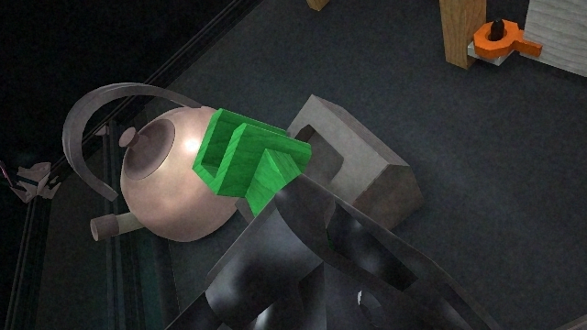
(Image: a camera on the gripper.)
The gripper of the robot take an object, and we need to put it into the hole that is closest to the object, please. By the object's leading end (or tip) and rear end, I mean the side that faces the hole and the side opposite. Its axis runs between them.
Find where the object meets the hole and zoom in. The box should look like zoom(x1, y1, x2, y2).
zoom(200, 60, 390, 250)
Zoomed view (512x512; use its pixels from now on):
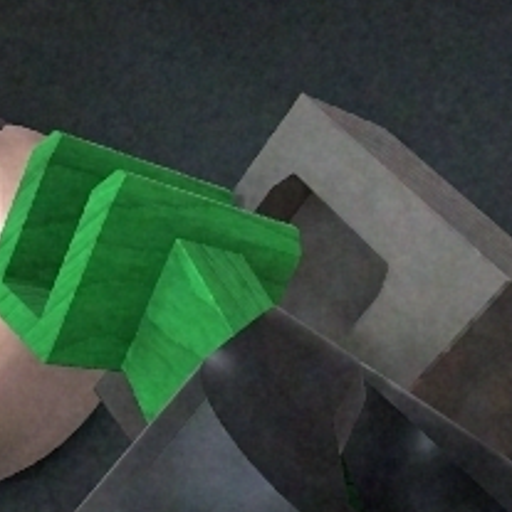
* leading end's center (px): [235, 283]
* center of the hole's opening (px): [282, 290]
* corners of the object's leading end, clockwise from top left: [227, 189], [311, 236], [243, 384], [168, 323]
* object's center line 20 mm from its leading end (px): [149, 263]
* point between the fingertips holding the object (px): [254, 395]
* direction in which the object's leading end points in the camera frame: [0.67, 0.16, 0.72]
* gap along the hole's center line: 3.9 mm
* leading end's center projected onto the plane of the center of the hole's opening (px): [247, 283]
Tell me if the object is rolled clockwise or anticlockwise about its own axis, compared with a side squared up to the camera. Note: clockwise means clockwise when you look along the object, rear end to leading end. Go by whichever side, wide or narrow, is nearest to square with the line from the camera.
clockwise
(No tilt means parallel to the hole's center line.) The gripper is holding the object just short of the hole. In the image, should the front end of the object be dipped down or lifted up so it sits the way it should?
up
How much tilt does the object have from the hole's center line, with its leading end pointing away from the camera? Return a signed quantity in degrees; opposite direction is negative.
-8
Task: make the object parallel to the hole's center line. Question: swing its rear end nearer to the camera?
yes
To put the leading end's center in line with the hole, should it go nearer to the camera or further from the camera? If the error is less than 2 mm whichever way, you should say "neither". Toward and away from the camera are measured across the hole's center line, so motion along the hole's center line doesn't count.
nearer
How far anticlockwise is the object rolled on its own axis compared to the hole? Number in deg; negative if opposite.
+16
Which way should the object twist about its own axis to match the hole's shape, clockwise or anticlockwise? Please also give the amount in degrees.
16° clockwise
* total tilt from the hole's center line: 11°
